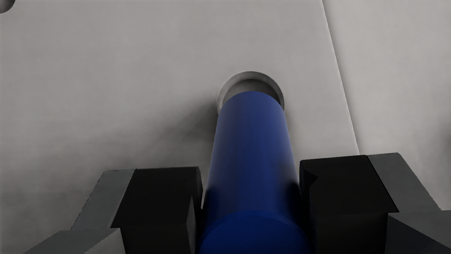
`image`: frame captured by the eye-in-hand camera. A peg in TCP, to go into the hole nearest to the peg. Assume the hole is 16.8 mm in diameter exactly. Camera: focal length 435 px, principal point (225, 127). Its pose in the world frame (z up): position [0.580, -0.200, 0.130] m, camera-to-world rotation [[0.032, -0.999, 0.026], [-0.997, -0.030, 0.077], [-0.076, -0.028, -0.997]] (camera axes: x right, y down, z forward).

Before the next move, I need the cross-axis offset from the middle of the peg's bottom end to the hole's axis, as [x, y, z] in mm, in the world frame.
[4.8, 0.6, 0.0]

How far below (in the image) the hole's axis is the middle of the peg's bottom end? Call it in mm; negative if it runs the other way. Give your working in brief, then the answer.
Leading end at (251, 122), hole at (250, 104)
Gap along the axis ≈ 6.3 mm
Pushed straight in, it lands at (251, 123)
Its miss has a component of 19.0 px toward the bottom of the picture
Scale that way ≈ 3.96 px/mm
Offset = 19.0 / 3.96 = 4.8 mm
Answer: 4.8

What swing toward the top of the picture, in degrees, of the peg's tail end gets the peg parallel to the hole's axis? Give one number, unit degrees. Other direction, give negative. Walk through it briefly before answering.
Leading end at (251, 122)
30 mm back along its center line: (252, 188)
If it were straight, that would be at (248, 115)
The difference has a component of 73.3 px toward the bottom of the picture
At about 5.82 px/mm, that's 73.3 / 5.82 = 12.6 mm
Its tail end leans asin(12.6 / 30) = 25° that way, so its leading end points toward the top of the picture
Answer: 25

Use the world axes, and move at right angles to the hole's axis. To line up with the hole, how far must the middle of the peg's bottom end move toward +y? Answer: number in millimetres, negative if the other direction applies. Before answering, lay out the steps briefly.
Move to the right ≈ -0.4 mm, along [0.03, -1.00, 0.00]
Move toward the bottom of the picture ≈ -4.8 mm, along [-1.00, -0.03, 0.00]
y: -0.4 × -1.0 + -4.8 × -0.03 = 0.5 mm
Answer: 0.5

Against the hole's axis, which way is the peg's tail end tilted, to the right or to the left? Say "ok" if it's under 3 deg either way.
ok

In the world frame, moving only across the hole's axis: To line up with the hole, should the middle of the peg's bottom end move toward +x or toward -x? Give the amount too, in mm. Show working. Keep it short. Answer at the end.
Move to the right ≈ -0.4 mm, along [0.03, -1.00, 0.00]
Move toward the bottom of the picture ≈ -4.8 mm, along [-1.00, -0.03, 0.00]
x: -0.4 × 0.03 + -4.8 × -1.0 = 4.8 mm
Answer: +x, 4.8 mm
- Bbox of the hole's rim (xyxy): [217, 71, 283, 138]
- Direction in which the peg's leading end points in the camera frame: [0.05, -0.39, 0.92]
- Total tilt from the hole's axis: 25 deg
